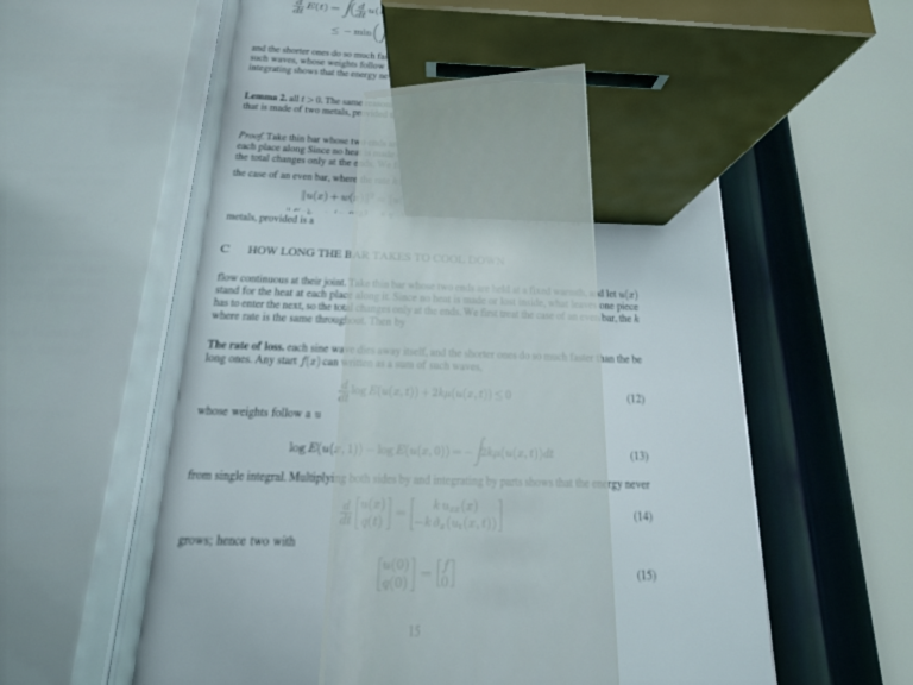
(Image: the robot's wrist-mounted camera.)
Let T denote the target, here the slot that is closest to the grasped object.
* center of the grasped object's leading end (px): [469, 82]
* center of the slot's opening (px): [547, 76]
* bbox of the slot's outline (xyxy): [436, 62, 659, 88]
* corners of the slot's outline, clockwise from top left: [436, 62], [659, 75], [651, 88], [436, 76]
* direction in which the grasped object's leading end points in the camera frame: [0.02, -0.98, 0.22]
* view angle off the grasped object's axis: 47°
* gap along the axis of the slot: 3 mm
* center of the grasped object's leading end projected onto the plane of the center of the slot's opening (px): [469, 68]
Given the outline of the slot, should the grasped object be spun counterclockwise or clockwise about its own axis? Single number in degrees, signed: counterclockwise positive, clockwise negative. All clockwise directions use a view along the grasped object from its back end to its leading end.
-13
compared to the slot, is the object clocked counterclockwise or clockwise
counterclockwise
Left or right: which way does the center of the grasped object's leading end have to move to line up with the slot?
right
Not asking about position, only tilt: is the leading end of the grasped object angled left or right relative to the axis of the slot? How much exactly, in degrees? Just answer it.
0°
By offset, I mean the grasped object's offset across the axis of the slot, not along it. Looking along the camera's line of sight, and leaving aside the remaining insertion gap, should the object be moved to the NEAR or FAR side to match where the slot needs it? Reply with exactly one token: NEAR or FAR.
FAR
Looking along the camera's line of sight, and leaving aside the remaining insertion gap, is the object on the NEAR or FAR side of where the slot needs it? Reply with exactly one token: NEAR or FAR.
NEAR
